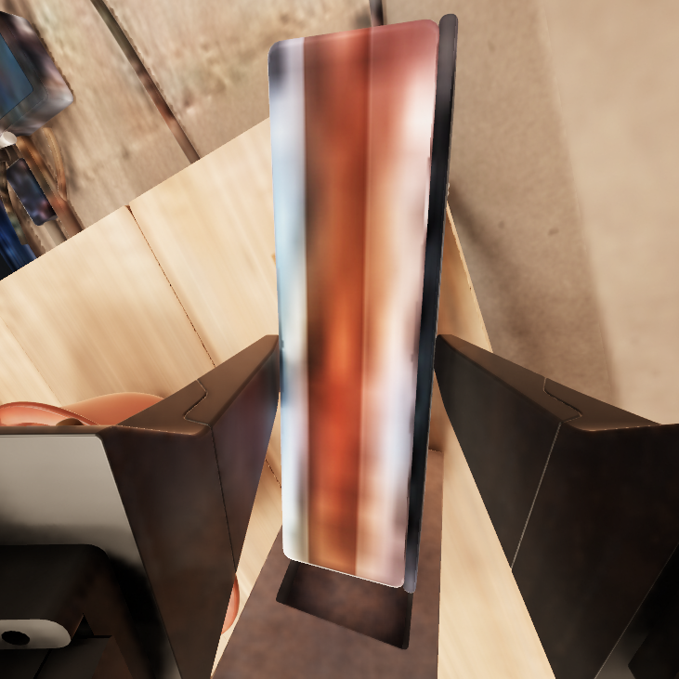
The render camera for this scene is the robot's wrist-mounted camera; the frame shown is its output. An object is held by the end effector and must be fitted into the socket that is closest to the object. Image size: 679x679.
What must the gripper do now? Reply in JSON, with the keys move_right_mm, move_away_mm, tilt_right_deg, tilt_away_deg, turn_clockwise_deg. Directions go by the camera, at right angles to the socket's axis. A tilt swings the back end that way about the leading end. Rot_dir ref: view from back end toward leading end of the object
{"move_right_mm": -0.8, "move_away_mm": -0.2, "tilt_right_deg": 6, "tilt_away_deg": -11, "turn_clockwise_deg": -1}
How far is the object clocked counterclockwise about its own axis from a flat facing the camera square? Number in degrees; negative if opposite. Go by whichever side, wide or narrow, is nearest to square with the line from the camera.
-11
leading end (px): [365, 513]
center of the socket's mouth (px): [358, 542]
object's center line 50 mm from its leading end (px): [369, 382]
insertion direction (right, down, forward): [-0.07, 0.90, 0.43]
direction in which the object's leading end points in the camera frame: [-0.01, 0.97, 0.24]
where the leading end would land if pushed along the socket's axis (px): [360, 542]
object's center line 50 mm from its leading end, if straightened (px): [382, 399]
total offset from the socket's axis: 0.1 cm
